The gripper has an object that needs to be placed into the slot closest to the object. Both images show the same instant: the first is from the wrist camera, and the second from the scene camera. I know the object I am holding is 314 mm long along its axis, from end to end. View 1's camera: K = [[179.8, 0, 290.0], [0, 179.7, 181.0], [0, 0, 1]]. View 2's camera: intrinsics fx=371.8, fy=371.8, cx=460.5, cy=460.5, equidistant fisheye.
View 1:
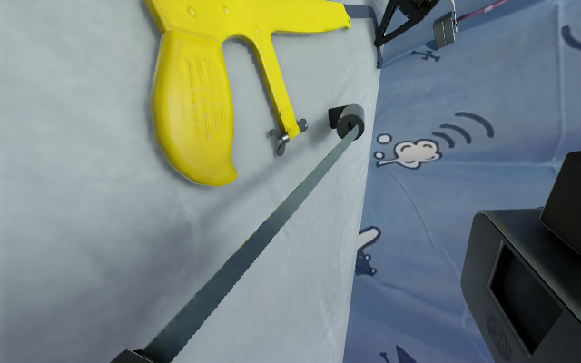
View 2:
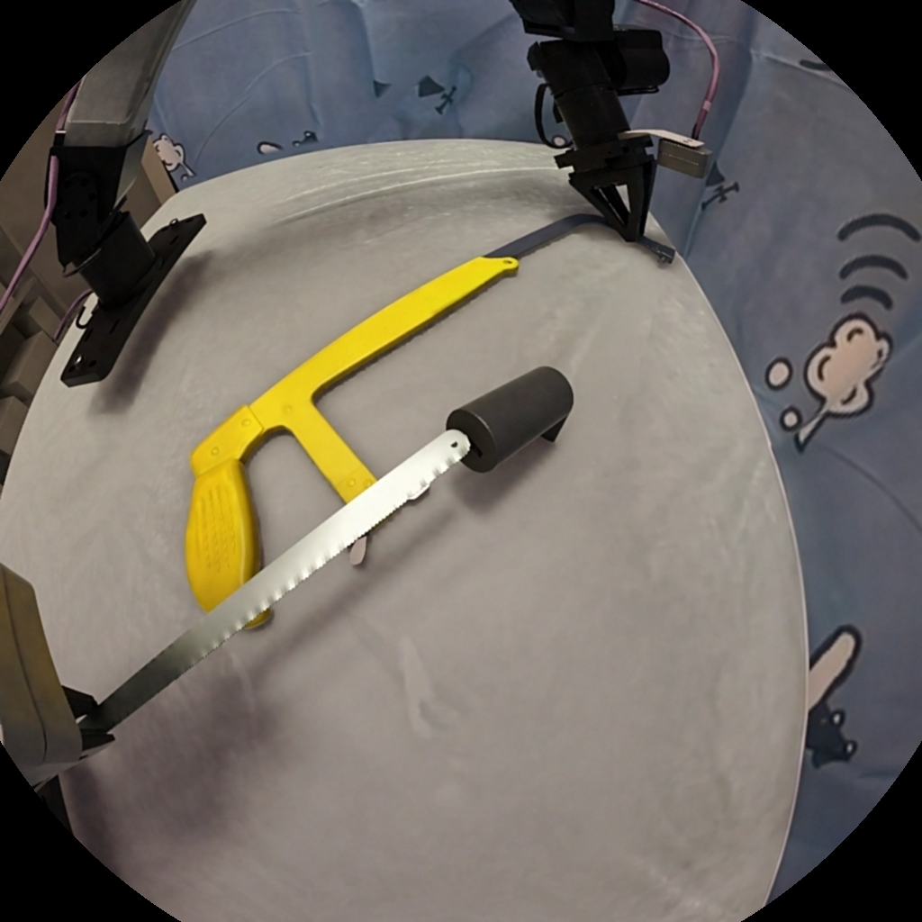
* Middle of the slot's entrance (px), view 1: (350, 128)
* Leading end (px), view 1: (358, 128)
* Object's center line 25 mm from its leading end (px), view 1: (350, 138)
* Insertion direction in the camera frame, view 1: [0.32, -0.53, 0.79]
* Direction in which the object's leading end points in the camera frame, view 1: [0.54, -0.53, 0.66]
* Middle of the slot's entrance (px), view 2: (469, 442)
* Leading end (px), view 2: (466, 435)
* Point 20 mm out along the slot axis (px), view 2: (432, 465)
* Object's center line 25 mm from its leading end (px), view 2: (412, 475)
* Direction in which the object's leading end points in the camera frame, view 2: [0.75, -0.58, 0.33]
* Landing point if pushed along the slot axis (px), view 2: (476, 429)
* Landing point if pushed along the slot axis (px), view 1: (358, 127)
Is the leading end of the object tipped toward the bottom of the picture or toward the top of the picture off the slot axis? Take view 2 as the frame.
Up
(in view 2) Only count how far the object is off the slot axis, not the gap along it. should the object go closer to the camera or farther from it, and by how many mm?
farther from the camera, 7.6 mm
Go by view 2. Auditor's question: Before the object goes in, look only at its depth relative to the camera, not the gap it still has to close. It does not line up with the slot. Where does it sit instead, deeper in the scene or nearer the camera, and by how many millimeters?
Nearer the camera, 7.6 mm
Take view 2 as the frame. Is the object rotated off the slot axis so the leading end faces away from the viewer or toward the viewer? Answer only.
Toward
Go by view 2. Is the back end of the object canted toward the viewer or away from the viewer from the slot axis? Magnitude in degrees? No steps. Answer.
14 degrees away
